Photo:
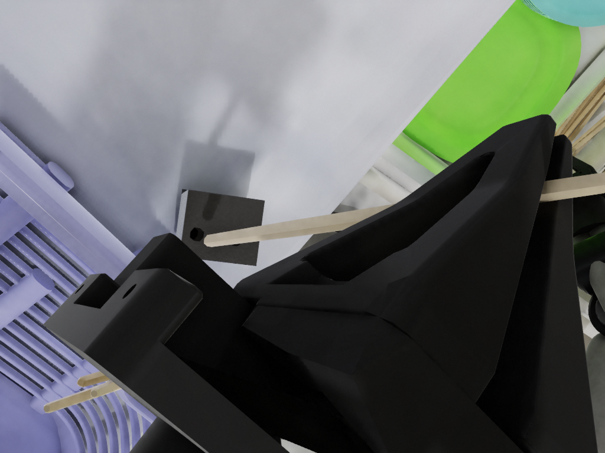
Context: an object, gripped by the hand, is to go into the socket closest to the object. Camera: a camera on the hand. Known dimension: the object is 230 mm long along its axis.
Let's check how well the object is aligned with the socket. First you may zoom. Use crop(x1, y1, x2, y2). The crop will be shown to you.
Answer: crop(170, 190, 270, 290)
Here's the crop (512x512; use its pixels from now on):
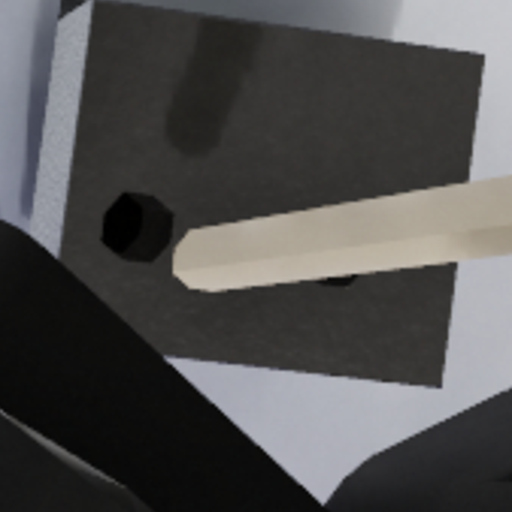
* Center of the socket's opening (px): [137, 227]
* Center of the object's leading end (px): [198, 261]
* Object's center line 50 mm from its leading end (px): [397, 231]
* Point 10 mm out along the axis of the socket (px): [146, 229]
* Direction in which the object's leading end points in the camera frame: [-0.47, 0.07, 0.88]

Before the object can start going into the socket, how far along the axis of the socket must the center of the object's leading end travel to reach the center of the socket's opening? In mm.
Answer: Unclear when looking along the axis: roughly 5 to 40 mm. A look from the side would settle it.
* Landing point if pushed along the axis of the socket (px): [178, 254]
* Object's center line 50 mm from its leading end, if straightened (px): [260, 281]

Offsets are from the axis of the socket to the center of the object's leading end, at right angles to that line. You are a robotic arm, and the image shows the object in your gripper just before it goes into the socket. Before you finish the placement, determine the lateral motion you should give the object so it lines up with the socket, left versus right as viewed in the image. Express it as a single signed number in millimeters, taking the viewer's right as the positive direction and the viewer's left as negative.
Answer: -4.1 mm

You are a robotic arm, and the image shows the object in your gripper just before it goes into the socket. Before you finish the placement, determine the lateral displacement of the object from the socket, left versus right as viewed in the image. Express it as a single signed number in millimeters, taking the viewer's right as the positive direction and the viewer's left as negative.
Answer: +4.1 mm

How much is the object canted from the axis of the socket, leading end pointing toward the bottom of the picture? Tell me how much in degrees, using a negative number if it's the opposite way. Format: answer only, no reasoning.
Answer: 5

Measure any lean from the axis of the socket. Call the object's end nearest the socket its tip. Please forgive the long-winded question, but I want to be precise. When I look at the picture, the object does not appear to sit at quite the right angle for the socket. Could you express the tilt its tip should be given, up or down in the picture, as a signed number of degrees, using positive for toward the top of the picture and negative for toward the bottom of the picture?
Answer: +5°

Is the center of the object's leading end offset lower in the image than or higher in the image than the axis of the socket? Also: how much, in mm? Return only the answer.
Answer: Lower, 2.9 mm
